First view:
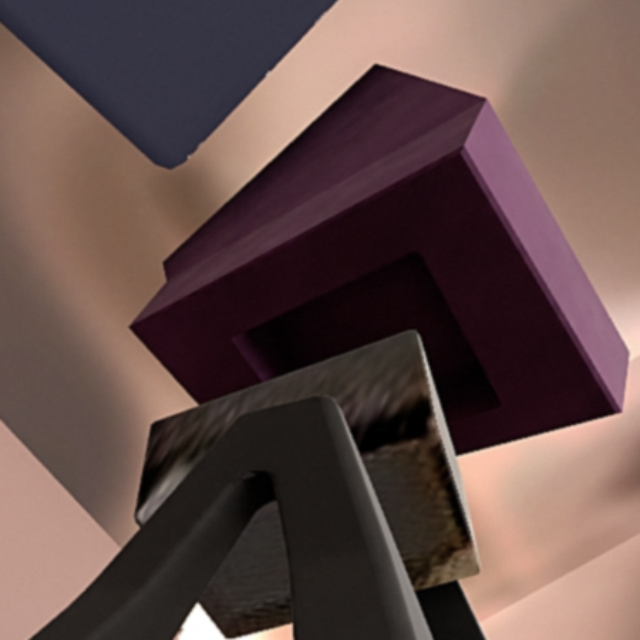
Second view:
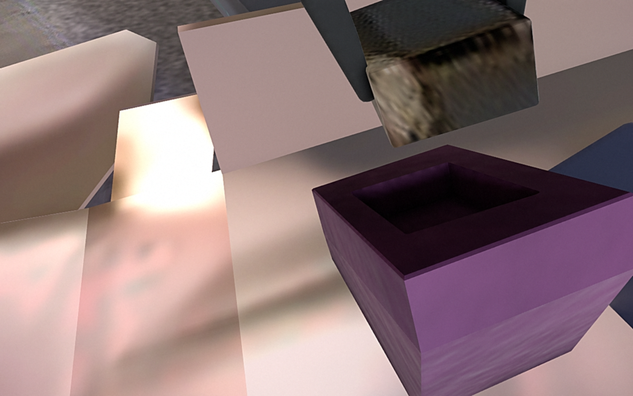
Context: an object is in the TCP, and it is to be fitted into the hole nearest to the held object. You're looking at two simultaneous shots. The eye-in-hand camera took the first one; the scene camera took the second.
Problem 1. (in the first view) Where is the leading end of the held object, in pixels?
(313, 448)

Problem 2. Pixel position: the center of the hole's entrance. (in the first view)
(362, 370)

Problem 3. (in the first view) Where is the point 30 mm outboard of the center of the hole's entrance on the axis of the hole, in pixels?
(307, 484)

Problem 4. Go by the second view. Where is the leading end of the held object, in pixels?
(435, 90)

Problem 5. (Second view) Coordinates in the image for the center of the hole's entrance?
(431, 192)

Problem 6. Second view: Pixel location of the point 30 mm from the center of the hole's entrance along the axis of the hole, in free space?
(410, 85)

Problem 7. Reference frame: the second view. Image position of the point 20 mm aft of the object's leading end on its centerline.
(420, 14)

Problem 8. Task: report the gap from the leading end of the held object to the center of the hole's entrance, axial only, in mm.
27.6 mm

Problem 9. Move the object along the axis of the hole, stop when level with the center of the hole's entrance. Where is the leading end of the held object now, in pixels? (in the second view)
(454, 190)

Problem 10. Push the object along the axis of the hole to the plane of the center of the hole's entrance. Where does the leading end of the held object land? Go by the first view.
(364, 344)

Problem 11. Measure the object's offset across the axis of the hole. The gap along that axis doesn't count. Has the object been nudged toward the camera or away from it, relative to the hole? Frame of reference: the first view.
Toward it

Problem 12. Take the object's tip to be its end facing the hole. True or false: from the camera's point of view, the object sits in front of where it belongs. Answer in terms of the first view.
True

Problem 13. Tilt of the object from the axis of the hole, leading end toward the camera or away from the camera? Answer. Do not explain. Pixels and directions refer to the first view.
away

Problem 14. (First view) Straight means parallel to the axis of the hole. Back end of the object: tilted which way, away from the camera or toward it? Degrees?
Toward the camera, 9°

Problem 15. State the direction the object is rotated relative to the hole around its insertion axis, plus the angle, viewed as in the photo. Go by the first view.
clockwise, 14°

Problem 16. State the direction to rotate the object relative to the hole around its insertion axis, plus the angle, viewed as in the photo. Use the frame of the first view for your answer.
counterclockwise, 14°

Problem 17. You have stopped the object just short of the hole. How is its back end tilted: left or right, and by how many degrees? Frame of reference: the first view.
Right, 18°

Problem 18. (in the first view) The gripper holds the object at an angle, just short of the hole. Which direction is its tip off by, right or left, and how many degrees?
Left, 18 degrees
